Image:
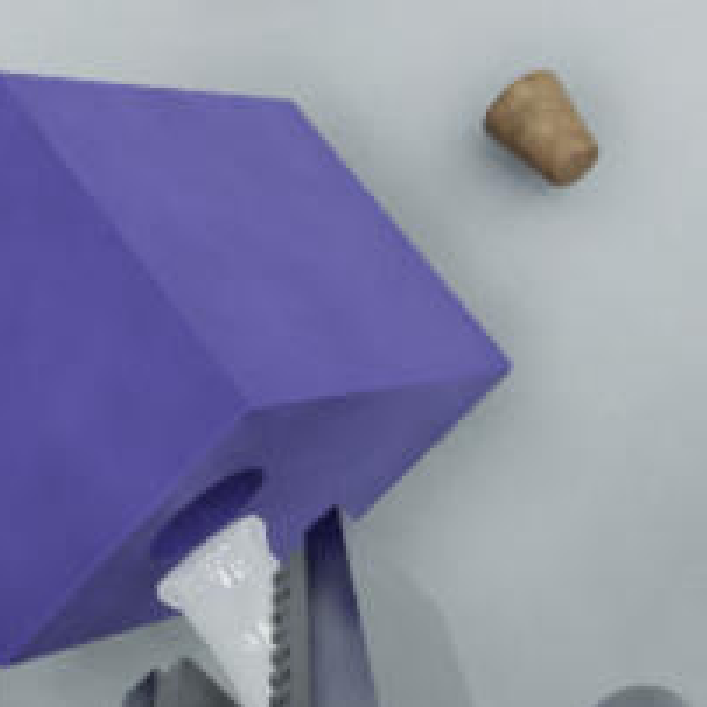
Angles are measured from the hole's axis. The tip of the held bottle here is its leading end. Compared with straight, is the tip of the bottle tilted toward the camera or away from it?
The tip is tilted 7° toward the camera.
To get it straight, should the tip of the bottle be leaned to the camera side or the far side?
Lean it 7° to the far side.
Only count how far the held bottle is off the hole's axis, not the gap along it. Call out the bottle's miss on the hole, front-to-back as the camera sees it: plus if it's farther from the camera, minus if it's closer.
-3.4 mm
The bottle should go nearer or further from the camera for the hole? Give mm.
Further, 3.4 mm.
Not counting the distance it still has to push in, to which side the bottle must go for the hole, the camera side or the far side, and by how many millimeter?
To the far side, 3.4 mm.
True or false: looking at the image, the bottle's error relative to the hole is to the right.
False
